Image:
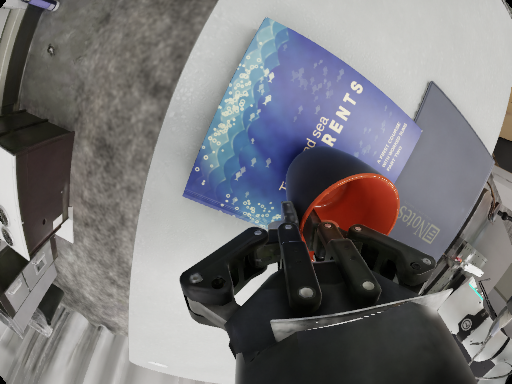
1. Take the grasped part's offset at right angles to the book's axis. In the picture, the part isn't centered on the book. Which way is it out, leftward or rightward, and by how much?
Leftward, 4 mm

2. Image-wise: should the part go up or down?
Up

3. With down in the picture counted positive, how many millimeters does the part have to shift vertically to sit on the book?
-20 mm

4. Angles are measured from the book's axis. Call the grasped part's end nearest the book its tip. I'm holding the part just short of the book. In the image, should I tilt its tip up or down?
Down

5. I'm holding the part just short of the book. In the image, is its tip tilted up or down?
Up
